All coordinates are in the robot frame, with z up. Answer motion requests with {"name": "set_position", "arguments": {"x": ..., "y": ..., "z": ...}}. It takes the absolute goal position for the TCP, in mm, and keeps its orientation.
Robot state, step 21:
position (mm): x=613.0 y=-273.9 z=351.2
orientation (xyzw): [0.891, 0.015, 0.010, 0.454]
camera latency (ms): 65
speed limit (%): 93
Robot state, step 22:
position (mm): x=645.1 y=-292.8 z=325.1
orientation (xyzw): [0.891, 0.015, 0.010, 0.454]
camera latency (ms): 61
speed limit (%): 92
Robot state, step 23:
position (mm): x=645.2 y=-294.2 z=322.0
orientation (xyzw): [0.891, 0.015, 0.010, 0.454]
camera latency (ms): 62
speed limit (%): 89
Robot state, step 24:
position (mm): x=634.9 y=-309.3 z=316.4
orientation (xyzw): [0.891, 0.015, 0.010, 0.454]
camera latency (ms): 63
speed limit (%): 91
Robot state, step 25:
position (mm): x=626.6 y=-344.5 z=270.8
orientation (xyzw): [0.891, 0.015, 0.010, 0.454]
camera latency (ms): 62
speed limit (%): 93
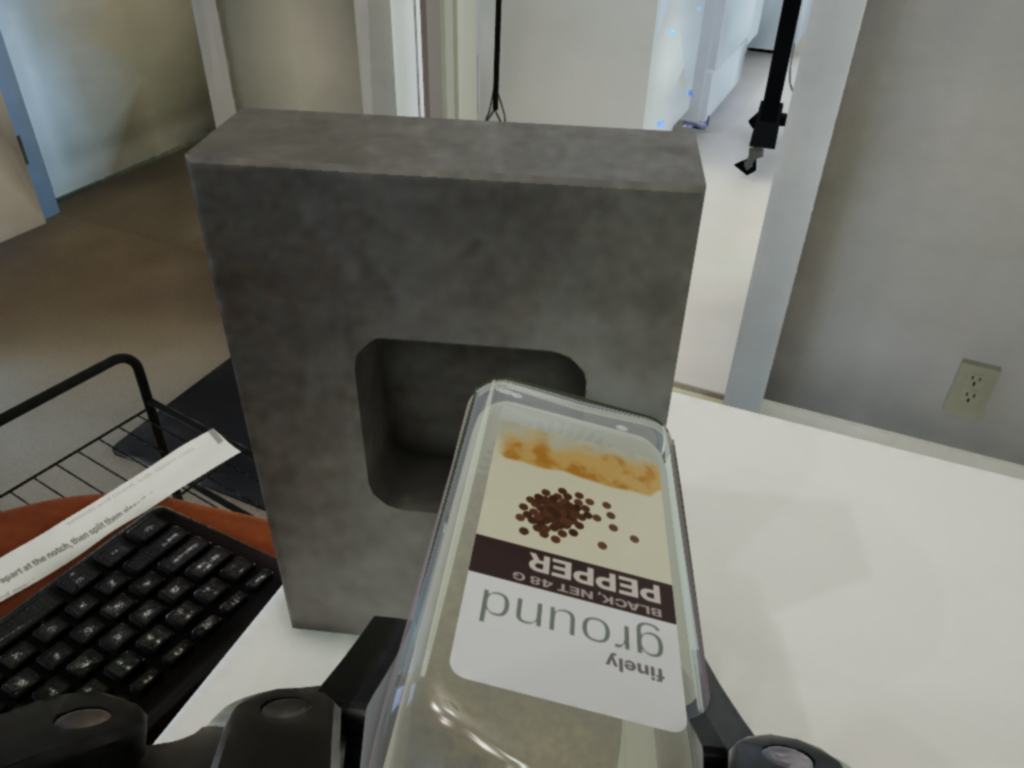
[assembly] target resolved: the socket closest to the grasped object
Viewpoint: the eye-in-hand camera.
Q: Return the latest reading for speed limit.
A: 93%
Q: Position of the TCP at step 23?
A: x=645.2 y=-294.2 z=322.0
